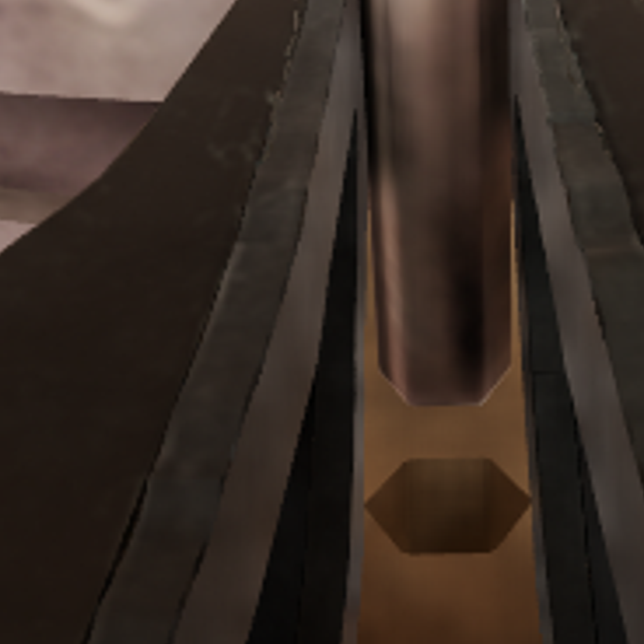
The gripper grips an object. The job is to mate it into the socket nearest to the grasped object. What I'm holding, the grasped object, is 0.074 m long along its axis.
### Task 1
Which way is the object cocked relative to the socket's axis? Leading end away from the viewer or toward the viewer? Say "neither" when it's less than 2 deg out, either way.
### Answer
Away
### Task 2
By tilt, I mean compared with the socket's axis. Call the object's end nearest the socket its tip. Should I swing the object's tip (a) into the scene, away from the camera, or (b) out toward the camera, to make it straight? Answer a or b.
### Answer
b
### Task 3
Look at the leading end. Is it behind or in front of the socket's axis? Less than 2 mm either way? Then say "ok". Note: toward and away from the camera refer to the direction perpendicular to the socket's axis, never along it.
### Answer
ok
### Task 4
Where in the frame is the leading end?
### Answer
[445, 375]
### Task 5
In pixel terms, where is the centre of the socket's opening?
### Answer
[448, 504]
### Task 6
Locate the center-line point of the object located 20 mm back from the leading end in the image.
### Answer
[440, 191]
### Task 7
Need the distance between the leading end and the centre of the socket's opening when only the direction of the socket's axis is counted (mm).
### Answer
16.3
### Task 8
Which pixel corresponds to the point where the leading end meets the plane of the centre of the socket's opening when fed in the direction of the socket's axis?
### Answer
[448, 506]
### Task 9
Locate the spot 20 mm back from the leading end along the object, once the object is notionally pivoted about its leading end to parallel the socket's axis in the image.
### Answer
[440, 181]
